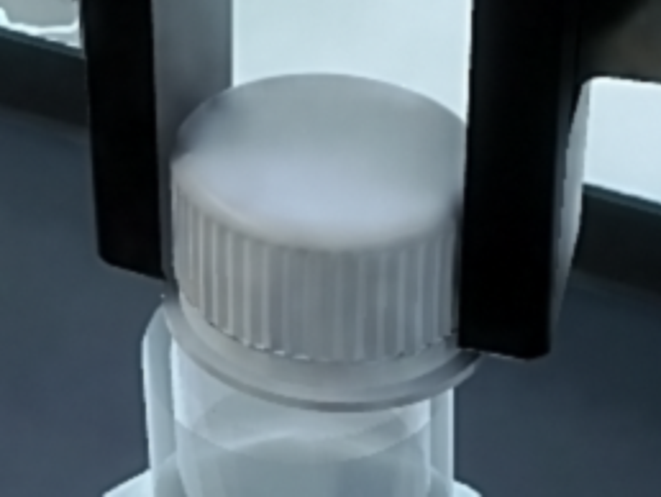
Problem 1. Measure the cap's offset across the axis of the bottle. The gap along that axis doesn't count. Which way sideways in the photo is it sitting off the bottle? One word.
right
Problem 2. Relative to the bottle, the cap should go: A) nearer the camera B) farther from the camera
B
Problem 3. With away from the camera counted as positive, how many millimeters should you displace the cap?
3.4 mm
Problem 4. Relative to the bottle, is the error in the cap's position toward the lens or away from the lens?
Toward the lens
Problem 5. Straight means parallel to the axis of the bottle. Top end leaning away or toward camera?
away
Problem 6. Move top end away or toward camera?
toward
